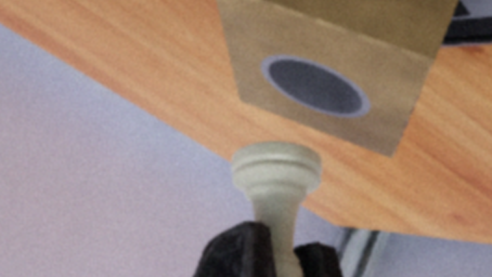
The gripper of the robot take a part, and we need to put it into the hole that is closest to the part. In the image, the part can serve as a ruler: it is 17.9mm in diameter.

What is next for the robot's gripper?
Swing the part's rear end 20° left and 9° away from the camera, pivoting on its leading end. Move the part 5.6 mm away from the camera. Then guide it straight in.
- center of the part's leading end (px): (277, 158)
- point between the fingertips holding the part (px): (243, 253)
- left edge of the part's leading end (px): (232, 155)
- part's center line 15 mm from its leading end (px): (274, 231)
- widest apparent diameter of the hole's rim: 101 px
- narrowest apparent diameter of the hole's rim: 39 px
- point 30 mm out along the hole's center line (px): (258, 215)
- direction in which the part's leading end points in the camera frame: [0.04, -0.94, 0.34]
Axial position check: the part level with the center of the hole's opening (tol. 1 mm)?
no
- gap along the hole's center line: 19.2 mm
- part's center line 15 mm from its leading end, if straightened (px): (246, 227)
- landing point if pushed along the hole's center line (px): (313, 75)
